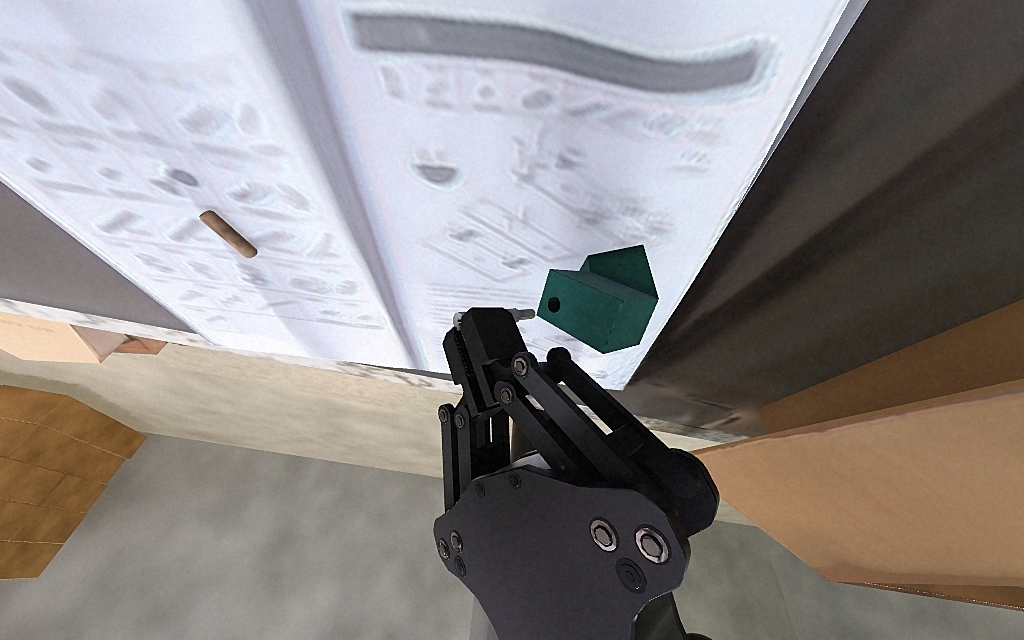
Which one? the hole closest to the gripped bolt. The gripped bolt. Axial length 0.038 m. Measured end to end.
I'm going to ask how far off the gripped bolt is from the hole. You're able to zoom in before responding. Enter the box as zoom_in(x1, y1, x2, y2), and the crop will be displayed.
zoom_in(480, 250, 580, 350)
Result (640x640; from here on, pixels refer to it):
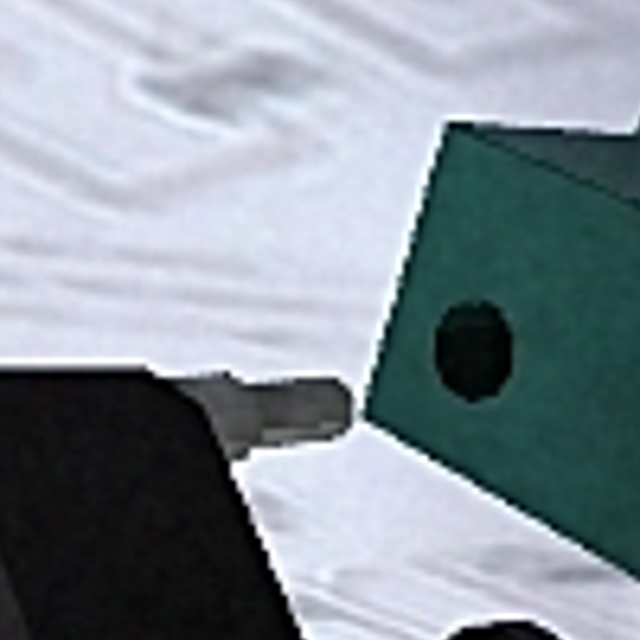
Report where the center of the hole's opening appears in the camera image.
x=473, y=350
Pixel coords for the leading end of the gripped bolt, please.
x=331, y=408
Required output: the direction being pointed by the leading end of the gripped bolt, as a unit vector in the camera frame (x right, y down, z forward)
[0.70, -0.08, 0.71]
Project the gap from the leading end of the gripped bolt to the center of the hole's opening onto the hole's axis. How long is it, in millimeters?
17 mm
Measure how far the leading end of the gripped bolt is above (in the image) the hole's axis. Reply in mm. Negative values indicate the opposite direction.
-3
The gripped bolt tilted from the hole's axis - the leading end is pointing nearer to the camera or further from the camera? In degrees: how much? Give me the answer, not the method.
further, 2°
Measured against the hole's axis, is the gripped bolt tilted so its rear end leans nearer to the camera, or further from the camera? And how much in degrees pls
nearer, 2°
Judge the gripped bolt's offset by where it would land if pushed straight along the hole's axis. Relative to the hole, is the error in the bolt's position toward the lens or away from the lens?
Toward the lens
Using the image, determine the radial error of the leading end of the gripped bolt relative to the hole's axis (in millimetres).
4 mm
